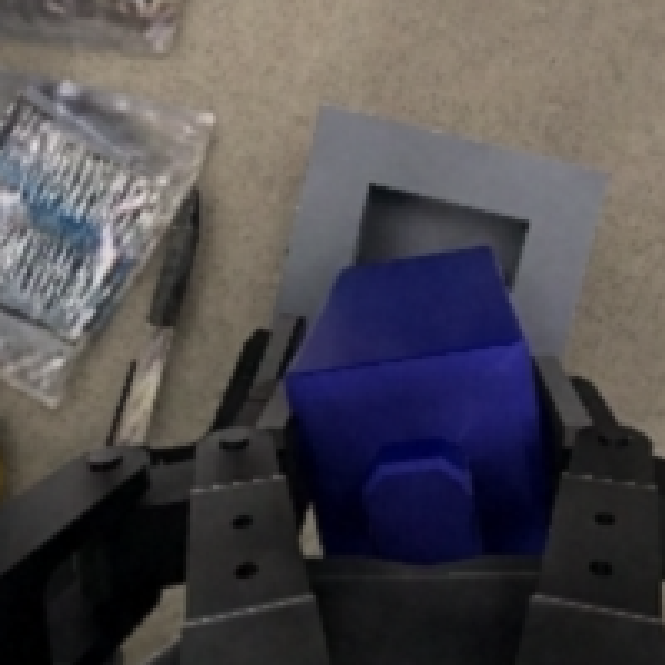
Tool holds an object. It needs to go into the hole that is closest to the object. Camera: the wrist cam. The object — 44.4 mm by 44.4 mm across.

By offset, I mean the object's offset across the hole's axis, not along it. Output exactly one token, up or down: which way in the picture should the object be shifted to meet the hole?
up
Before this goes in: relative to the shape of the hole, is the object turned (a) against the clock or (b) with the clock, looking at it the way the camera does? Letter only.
a
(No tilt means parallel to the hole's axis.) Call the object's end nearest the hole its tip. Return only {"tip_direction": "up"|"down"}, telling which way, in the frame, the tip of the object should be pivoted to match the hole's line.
{"tip_direction": "down"}
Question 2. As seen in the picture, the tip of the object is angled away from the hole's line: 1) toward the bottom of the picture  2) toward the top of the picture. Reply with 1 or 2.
2
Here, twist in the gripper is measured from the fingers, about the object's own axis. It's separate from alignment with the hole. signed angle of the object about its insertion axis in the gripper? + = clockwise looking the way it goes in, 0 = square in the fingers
-9°
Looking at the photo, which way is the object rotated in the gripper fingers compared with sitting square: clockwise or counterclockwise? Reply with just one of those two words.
counterclockwise
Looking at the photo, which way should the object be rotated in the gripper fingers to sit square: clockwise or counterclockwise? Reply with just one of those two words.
clockwise
